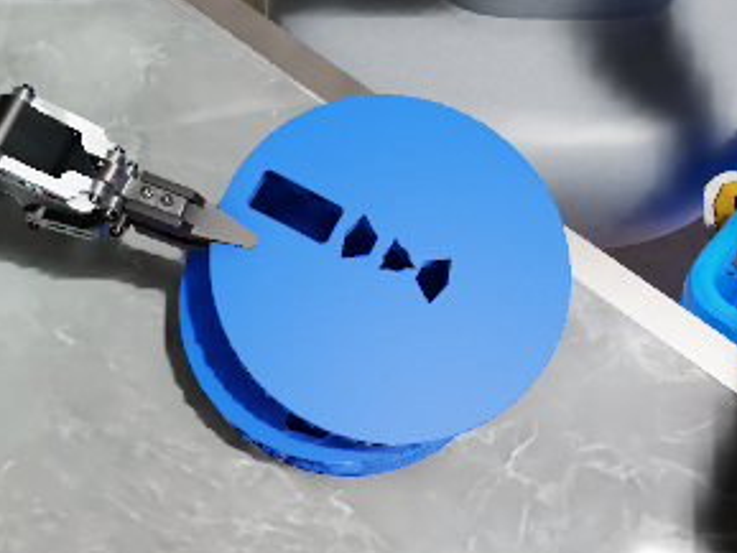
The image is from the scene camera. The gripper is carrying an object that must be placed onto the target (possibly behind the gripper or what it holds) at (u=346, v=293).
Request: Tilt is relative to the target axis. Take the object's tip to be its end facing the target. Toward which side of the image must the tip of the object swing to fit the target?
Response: Right
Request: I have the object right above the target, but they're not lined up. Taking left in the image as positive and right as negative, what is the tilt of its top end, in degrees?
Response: -8°
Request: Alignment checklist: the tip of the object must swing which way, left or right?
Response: right
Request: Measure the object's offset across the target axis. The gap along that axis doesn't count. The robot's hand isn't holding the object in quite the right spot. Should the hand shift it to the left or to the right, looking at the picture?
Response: It should shift it to the left.
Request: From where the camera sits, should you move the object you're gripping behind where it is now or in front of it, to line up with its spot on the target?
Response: In front
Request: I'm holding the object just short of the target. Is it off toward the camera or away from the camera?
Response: It's off away from the camera.
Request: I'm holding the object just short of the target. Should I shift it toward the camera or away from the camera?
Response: I should shift it toward the camera.
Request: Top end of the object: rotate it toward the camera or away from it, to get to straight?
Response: Away
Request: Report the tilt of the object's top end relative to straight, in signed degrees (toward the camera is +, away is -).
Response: +4°
